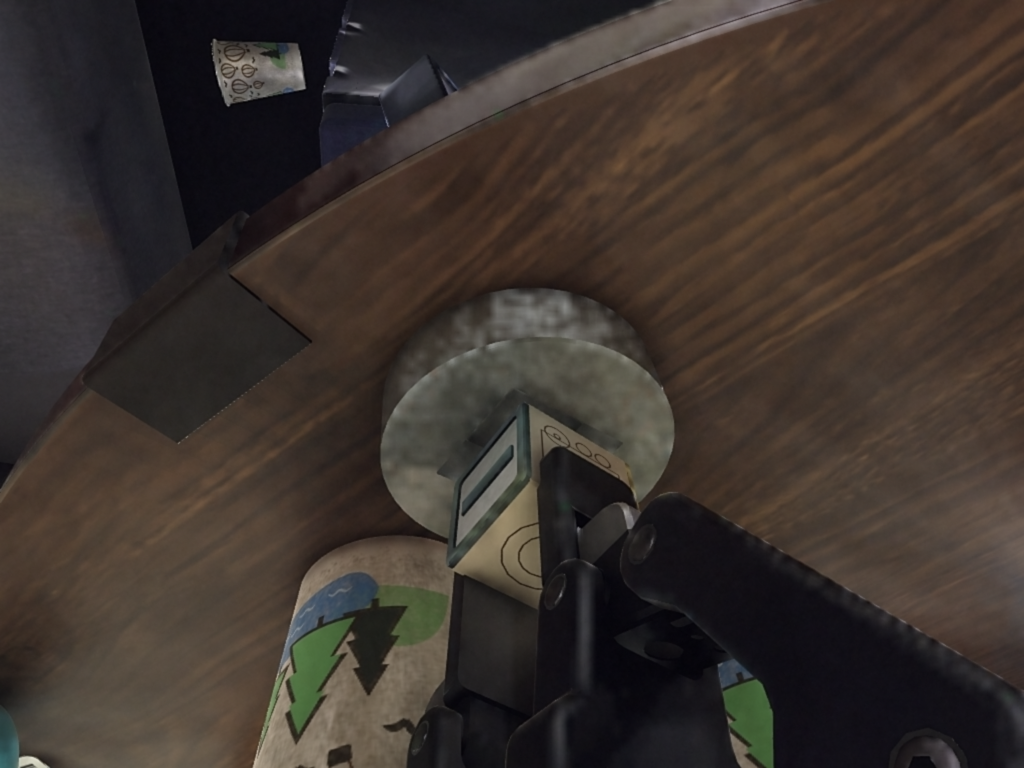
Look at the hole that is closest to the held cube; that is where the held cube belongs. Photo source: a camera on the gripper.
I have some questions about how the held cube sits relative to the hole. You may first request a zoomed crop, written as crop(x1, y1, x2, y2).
crop(400, 320, 730, 650)
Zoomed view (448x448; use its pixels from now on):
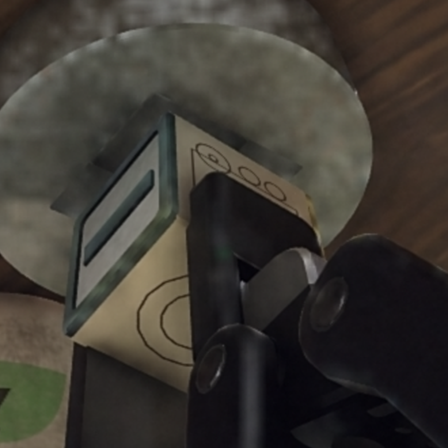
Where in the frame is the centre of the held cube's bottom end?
(191, 208)
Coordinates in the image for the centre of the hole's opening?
(176, 187)
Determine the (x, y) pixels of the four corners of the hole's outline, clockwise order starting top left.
(153, 91), (304, 166), (195, 269), (48, 208)
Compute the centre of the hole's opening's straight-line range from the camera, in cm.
18.2 cm
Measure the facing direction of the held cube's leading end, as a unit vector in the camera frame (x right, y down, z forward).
[0.00, -0.49, 0.87]
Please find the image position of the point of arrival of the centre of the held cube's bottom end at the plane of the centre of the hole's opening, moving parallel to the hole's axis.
(187, 185)
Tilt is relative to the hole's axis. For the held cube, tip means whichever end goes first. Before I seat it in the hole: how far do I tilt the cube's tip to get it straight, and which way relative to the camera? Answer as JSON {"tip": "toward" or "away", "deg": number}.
{"tip": "toward", "deg": 11}
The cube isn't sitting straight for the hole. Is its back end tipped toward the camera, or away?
Toward
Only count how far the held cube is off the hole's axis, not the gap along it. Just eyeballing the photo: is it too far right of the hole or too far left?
It's too far right.
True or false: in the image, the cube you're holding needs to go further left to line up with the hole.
True
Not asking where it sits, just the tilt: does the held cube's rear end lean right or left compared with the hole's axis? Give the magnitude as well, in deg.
Left, 4°
